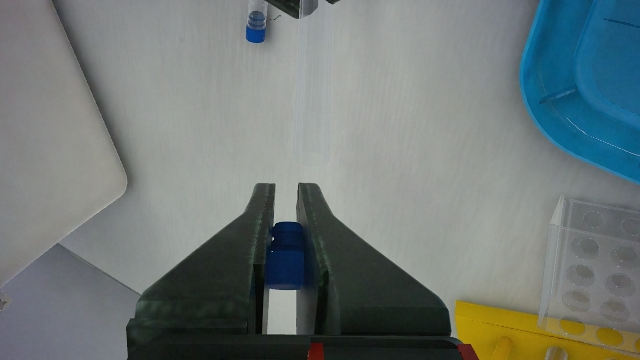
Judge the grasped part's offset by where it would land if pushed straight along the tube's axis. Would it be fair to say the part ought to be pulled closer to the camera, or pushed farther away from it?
pushed
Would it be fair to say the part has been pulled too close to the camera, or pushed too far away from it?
pulled
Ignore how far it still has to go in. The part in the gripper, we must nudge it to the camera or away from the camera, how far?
Away from the camera, 3.1 mm.
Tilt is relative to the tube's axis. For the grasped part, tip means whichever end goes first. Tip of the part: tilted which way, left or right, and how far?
2° to the left
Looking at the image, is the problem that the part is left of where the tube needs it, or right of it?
It's left of it.
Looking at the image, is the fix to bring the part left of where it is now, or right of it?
The fix is to bring it right.
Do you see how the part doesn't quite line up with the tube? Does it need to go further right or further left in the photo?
It needs to go further right.
